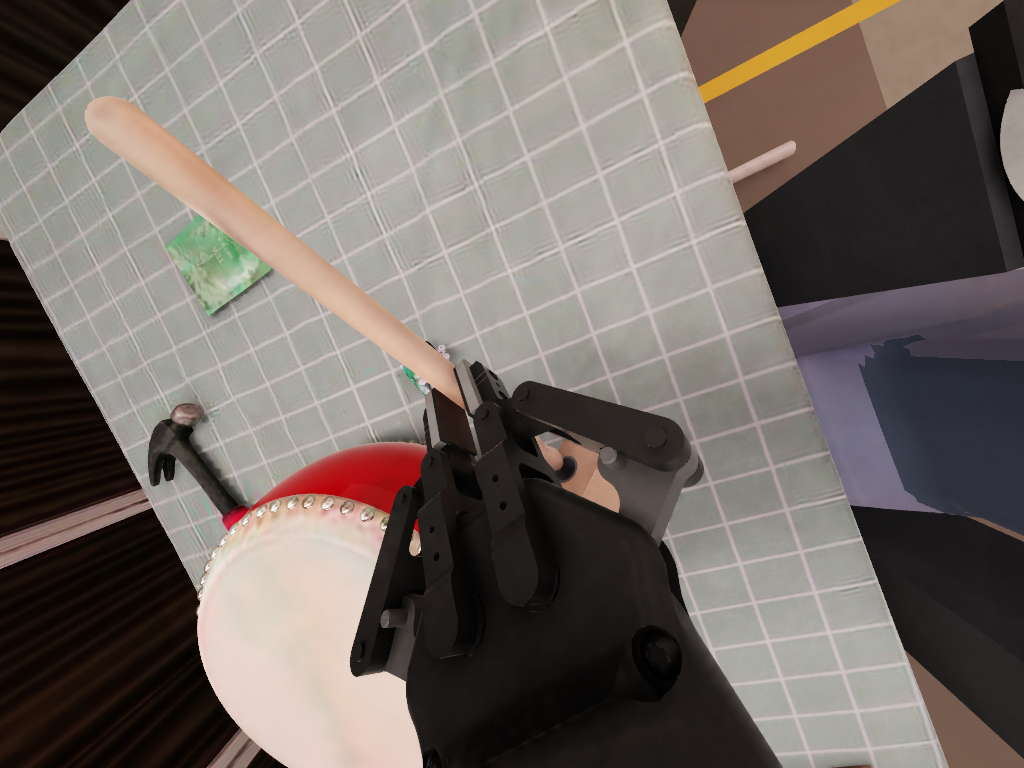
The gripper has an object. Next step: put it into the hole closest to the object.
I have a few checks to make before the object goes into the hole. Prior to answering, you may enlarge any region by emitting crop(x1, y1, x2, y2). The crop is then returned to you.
crop(530, 420, 630, 520)
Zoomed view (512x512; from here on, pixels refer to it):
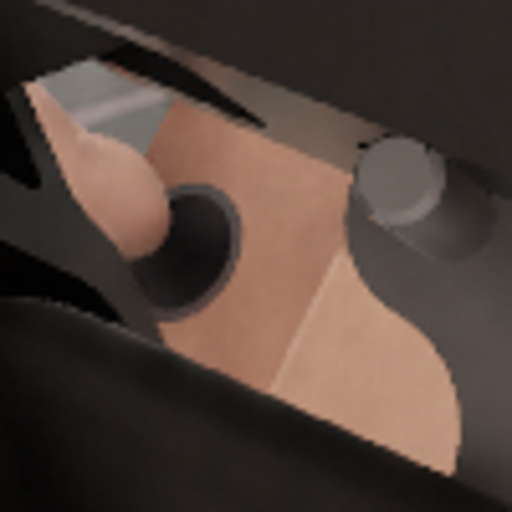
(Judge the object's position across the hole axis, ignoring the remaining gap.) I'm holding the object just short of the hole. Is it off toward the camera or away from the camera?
It's off away from the camera.
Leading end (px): [152, 233]
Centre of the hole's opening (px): [179, 250]
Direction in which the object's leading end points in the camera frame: [0.66, 0.58, 0.48]
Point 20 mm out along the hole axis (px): [85, 180]
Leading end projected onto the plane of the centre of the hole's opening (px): [159, 239]
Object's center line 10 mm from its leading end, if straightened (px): [106, 199]
